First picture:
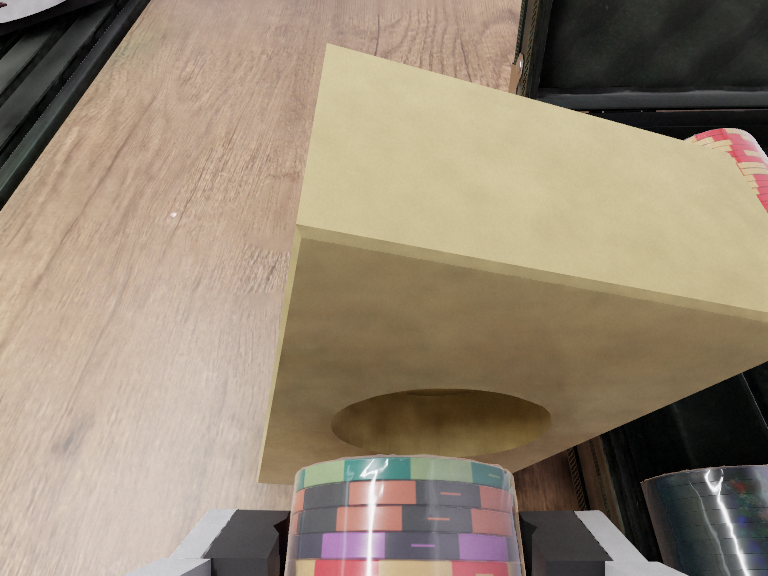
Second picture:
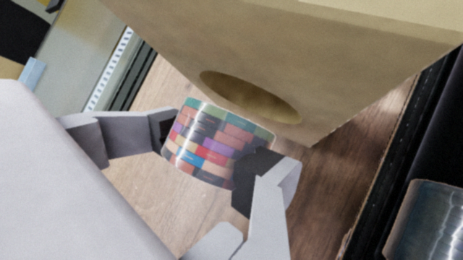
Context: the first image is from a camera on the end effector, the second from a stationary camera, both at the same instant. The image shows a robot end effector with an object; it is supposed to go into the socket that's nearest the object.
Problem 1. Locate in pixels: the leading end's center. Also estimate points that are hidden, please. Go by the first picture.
(403, 474)
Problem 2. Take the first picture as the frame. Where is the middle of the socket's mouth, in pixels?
(439, 430)
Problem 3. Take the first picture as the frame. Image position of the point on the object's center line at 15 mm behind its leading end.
(404, 566)
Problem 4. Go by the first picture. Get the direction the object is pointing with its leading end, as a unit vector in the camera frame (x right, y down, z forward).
[0.01, -0.85, 0.53]
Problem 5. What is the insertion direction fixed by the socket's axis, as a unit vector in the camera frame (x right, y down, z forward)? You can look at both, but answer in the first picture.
[0.02, -0.82, 0.57]
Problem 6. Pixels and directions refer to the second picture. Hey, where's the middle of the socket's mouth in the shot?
(249, 100)
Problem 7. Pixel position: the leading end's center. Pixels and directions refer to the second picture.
(231, 116)
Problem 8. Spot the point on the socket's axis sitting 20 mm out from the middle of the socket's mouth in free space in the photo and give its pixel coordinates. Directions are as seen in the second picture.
(227, 147)
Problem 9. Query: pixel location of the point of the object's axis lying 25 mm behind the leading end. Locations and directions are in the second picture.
(207, 170)
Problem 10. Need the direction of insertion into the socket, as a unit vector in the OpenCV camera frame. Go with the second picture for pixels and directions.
[0.42, -0.90, 0.05]
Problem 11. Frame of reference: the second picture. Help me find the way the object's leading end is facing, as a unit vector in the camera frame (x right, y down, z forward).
[0.40, -0.92, 0.01]
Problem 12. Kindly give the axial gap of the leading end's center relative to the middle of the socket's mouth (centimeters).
0.76 cm
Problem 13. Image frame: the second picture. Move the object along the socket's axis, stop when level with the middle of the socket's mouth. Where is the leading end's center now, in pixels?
(239, 99)
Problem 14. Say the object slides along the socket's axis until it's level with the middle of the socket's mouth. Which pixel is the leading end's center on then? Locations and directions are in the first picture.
(403, 435)
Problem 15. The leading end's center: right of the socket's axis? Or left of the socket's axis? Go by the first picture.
left
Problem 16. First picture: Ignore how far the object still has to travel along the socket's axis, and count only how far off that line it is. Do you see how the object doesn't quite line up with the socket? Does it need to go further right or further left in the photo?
It needs to go further right.
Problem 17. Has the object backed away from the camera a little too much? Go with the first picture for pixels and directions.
Yes
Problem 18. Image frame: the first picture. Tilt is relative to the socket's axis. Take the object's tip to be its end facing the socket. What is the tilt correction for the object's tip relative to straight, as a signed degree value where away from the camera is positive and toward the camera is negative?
+2°
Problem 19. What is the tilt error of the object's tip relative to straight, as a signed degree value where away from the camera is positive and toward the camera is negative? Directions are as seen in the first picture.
-2°
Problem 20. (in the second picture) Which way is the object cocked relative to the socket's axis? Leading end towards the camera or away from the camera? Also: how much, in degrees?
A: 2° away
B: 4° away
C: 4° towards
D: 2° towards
D
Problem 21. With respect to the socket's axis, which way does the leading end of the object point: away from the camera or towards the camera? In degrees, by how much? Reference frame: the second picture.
towards, 2°
